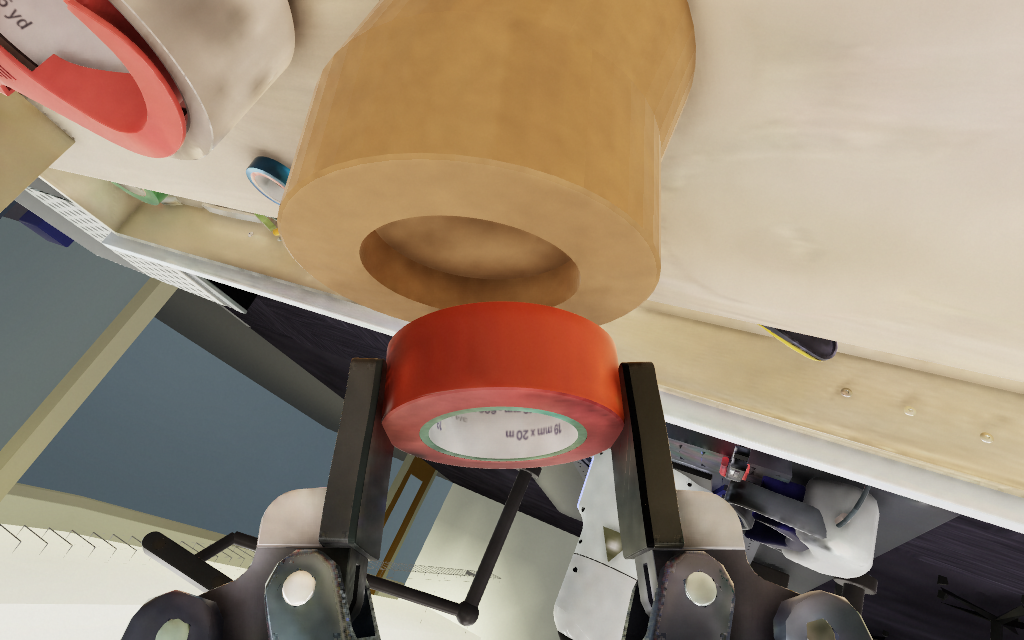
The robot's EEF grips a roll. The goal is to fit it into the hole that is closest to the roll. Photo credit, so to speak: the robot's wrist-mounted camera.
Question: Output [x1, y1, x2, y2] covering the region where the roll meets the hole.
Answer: [270, 30, 740, 500]
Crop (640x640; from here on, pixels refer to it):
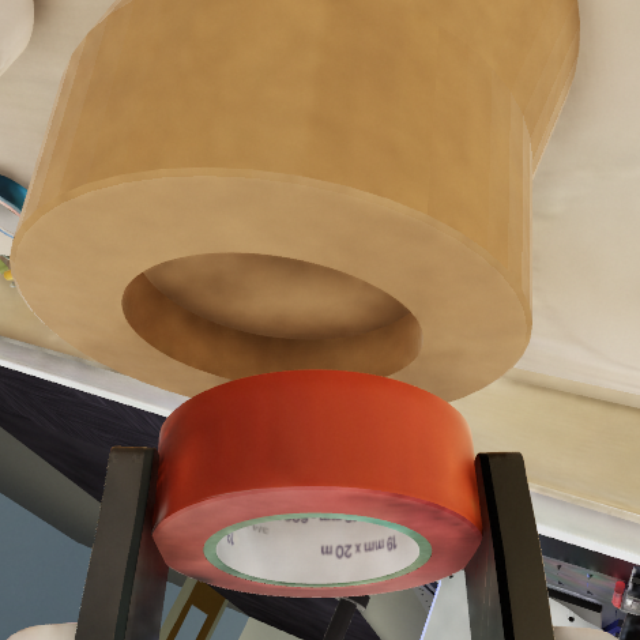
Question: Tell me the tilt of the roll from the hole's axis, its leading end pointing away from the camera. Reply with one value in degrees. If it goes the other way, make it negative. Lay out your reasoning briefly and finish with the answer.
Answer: If it were straight, the roll would be seen about 73° from end-on
It's seen about 64° from end-on
Its back end leans 73 - 64 = 9° nearer to the camera, so its leading end points further from the camera
=> 9
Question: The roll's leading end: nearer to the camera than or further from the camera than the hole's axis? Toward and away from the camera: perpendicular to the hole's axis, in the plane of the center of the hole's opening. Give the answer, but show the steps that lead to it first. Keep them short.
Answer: Leading end at [316, 448], hole at [273, 333]
Gap along the axis ≈ 20.1 mm
Pushed straight in, it lands at [327, 343]
Its miss has a component of 2.6 px further from the camera
Scale that way ≈ 2.34 px/mm
Offset = 2.6 / 2.34 = 1.1 mm
=> Further
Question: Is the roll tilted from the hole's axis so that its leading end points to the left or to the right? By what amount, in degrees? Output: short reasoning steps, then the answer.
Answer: Leading end at [316, 448]
10 mm back along its center line: [316, 502]
If it were straight, that would be at [309, 505]
The difference has a component of 5.5 px to the right
At about 5.98 px/mm, that's 5.5 / 5.98 = 0.9 mm
Its back end leans asin(0.9 / 10) = 5° that way, so its leading end points to the left
=> 5° left
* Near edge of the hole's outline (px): [276, 254]
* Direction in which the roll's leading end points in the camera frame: [-0.01, -0.86, 0.51]
